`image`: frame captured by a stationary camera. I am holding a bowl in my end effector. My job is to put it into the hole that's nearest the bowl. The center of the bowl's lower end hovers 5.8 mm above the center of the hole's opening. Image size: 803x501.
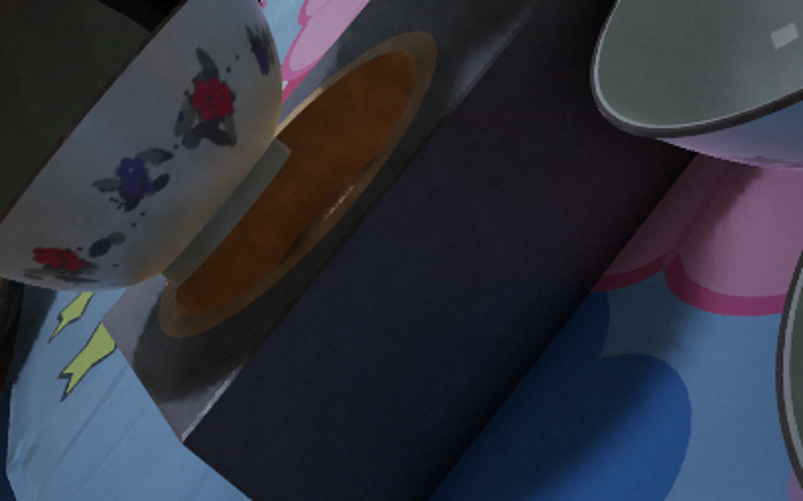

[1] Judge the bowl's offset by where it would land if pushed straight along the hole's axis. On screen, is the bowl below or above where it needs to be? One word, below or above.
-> below
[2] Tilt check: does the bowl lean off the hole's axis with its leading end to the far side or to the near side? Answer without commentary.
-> near side
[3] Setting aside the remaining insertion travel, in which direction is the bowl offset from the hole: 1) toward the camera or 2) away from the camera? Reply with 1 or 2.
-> 1
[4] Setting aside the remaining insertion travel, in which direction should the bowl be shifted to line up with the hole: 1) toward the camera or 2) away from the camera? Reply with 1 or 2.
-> 2
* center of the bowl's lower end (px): (233, 218)
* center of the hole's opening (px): (291, 178)
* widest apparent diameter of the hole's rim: 345 px
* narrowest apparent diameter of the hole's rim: 93 px
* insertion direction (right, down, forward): [0.73, 0.65, 0.20]
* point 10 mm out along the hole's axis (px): (259, 150)
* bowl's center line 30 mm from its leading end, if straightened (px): (133, 130)
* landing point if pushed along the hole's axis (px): (252, 234)
